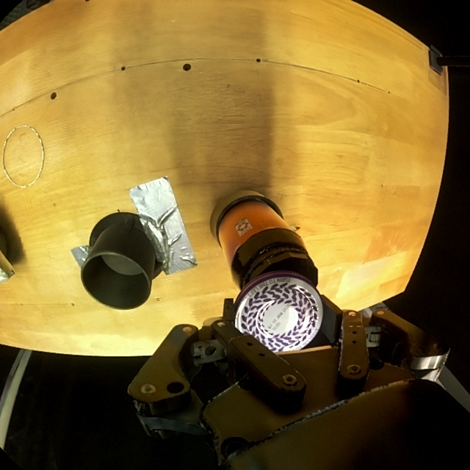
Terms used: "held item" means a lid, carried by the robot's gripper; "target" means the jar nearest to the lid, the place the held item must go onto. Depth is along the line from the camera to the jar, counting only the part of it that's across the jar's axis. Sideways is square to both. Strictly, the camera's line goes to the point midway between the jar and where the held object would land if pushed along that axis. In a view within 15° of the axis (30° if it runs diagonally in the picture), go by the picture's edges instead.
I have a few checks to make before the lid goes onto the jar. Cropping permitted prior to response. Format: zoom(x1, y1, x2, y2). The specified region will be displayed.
zoom(180, 190, 360, 370)
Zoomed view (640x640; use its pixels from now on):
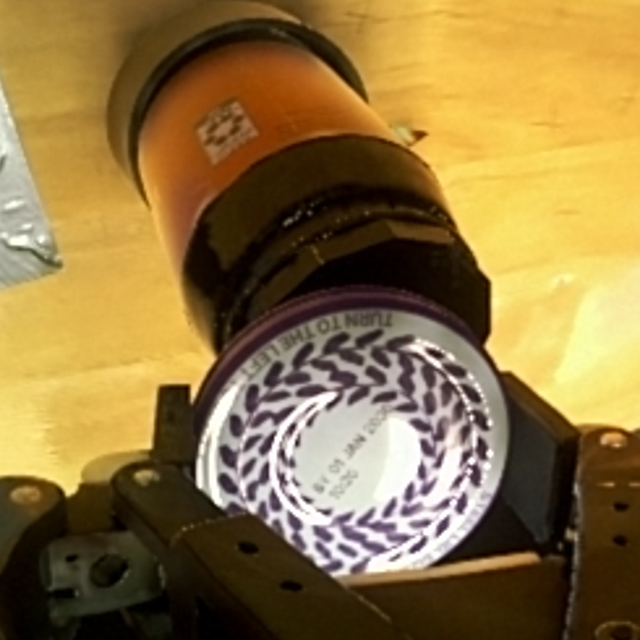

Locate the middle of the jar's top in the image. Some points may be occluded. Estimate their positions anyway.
(374, 354)

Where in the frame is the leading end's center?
(349, 442)

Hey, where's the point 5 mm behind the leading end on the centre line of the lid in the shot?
(354, 452)

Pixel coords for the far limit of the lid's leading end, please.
(412, 553)

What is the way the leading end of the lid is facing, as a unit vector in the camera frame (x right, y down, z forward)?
[-0.02, -0.08, 1.00]

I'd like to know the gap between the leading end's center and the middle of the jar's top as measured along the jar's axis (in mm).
15.9

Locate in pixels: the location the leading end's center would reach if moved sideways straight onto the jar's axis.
(403, 404)

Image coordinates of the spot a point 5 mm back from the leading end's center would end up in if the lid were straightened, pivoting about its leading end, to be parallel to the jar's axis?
(357, 460)

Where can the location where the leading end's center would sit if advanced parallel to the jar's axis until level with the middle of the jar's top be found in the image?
(324, 390)

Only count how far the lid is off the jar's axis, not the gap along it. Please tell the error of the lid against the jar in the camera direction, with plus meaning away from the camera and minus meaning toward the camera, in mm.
+2.6 mm

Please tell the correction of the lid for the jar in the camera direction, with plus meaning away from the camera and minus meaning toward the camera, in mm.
-2.6 mm

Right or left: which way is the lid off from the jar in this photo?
It's off to the left.

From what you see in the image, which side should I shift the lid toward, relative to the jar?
The right

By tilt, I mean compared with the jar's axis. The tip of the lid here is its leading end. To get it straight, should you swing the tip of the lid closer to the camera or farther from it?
closer

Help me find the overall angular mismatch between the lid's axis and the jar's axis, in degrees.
24.8
